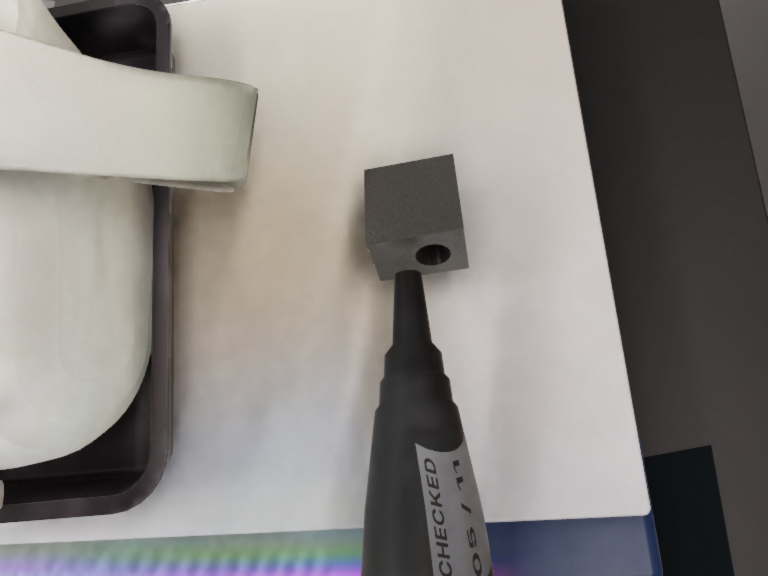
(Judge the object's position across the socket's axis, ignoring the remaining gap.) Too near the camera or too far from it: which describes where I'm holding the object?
Too near the camera.

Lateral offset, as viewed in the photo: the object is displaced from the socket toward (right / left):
Left

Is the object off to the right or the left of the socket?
It's off to the left.

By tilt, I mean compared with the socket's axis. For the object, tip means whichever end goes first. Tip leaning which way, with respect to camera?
Toward the camera.

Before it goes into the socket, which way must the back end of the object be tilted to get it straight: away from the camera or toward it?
The back end must be tilted 13.7° toward the camera.
